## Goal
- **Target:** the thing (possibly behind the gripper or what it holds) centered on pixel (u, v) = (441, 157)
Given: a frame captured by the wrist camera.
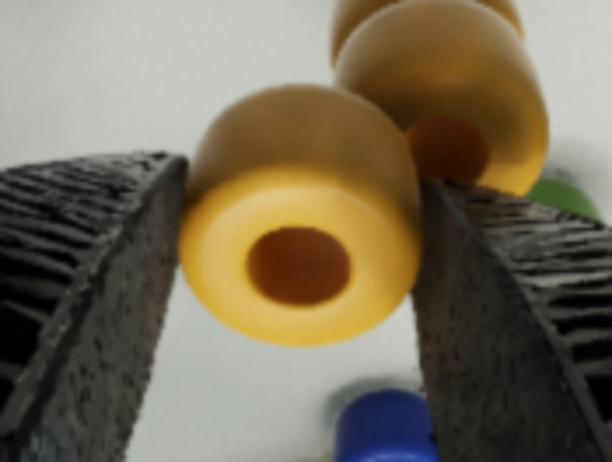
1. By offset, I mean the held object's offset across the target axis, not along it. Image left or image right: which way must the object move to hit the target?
Image right

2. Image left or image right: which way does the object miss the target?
Image left

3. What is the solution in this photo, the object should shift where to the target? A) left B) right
B
